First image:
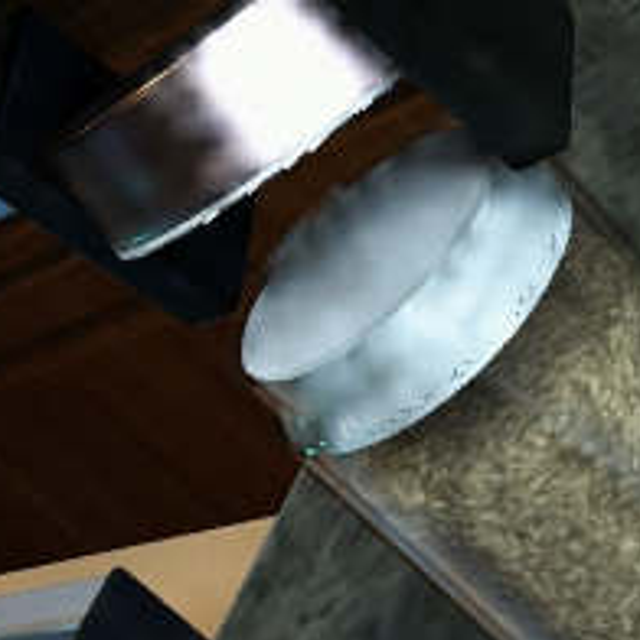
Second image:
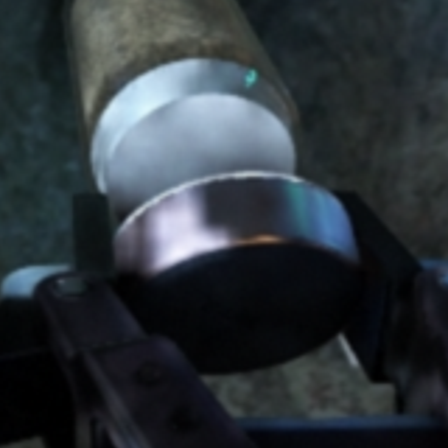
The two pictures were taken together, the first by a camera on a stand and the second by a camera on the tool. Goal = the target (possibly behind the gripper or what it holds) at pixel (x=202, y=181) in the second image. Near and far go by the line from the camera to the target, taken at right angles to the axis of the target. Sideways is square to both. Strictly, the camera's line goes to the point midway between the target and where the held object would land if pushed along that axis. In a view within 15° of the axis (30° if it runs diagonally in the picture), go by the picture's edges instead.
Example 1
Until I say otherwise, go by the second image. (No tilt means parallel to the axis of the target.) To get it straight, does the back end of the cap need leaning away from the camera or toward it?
Toward the camera
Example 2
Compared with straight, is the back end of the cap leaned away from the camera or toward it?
Away from the camera
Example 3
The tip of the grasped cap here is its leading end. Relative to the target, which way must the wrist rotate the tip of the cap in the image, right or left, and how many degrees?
Left, 4 degrees
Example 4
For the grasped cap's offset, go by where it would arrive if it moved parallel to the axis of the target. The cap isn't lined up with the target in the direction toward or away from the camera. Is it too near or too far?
Too far
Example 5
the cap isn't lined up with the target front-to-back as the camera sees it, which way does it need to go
forward, toward the camera
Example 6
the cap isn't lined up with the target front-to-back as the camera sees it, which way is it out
back, away from the camera
